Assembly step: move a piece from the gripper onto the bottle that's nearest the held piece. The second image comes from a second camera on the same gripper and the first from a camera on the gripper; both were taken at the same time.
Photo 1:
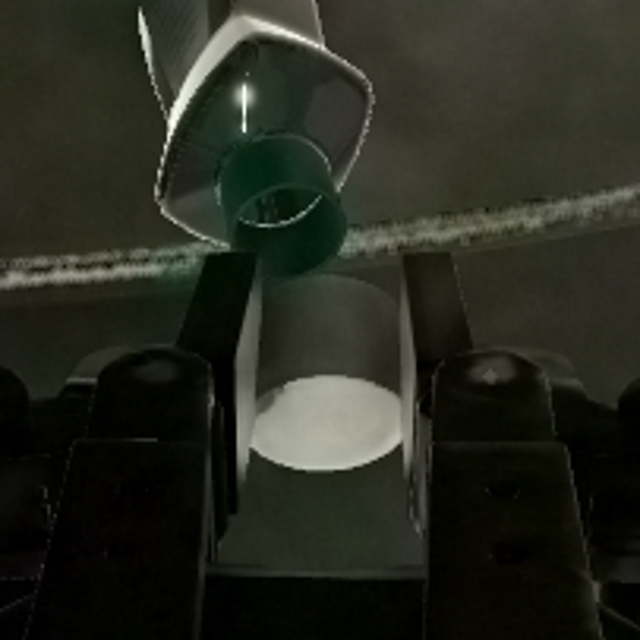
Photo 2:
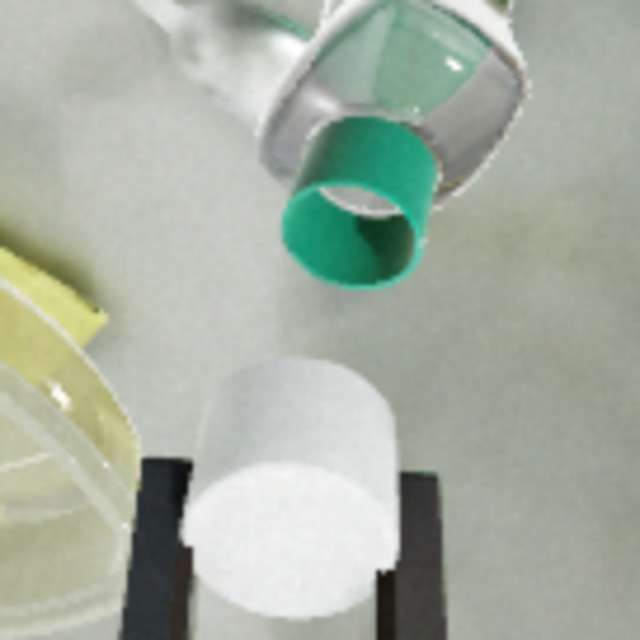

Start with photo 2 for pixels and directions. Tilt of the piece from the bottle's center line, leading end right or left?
left
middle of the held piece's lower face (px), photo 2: [298, 432]
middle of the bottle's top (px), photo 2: [350, 237]
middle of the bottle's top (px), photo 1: [288, 233]
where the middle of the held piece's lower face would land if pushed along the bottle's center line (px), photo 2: [346, 259]
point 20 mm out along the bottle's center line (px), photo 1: [308, 304]
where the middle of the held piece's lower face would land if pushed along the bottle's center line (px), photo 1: [288, 212]
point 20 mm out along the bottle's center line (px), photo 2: [321, 340]
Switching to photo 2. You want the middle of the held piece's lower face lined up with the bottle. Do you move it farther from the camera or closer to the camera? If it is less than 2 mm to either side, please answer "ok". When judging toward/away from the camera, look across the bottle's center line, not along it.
closer
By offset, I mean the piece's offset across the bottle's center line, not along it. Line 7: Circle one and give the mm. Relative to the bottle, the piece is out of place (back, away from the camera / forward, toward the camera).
Back, away from the camera, 4.4 mm
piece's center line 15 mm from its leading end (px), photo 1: [325, 409]
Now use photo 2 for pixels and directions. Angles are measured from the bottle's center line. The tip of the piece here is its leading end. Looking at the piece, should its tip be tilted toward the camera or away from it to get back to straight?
toward
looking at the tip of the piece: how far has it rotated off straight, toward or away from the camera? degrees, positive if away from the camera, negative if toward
+12°
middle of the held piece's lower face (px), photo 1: [322, 327]
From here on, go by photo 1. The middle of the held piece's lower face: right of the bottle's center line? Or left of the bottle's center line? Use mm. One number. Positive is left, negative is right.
-1.1
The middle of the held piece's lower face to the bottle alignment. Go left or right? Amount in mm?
left, 1.1 mm
